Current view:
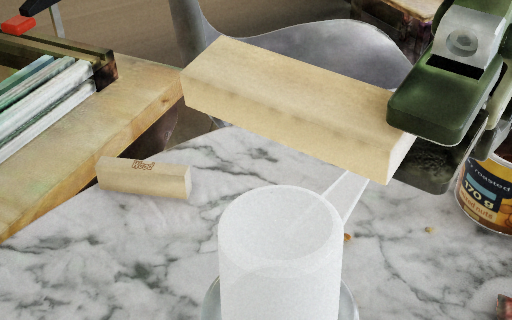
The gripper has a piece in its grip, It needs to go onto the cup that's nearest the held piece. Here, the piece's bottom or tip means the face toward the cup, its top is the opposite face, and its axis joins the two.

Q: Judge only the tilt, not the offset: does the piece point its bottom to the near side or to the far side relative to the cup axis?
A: Far side
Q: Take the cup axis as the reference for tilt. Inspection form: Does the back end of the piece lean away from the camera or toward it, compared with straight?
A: The back end leans 9° toward the camera.
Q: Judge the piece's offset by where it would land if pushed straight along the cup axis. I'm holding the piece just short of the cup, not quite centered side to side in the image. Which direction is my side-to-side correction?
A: Leftward.
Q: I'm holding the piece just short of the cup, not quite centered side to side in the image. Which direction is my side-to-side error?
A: Rightward.
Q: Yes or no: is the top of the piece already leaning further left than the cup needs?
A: yes
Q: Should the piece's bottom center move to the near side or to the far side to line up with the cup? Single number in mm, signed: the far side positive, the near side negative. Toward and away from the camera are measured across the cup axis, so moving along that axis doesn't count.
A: -13
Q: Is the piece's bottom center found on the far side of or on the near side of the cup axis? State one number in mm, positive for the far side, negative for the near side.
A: +13
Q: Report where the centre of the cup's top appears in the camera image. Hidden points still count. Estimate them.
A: (280, 221)
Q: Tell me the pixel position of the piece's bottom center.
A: (296, 120)
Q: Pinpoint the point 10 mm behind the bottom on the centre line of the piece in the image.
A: (296, 97)
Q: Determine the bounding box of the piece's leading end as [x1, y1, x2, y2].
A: [185, 66, 418, 187]
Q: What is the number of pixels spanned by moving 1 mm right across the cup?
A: 2.9
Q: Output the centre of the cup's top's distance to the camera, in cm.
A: 20.7 cm
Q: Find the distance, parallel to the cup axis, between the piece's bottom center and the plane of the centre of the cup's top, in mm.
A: 34 mm
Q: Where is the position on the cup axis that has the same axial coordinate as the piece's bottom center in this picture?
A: (281, 142)
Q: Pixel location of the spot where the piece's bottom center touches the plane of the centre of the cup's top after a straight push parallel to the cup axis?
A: (294, 197)
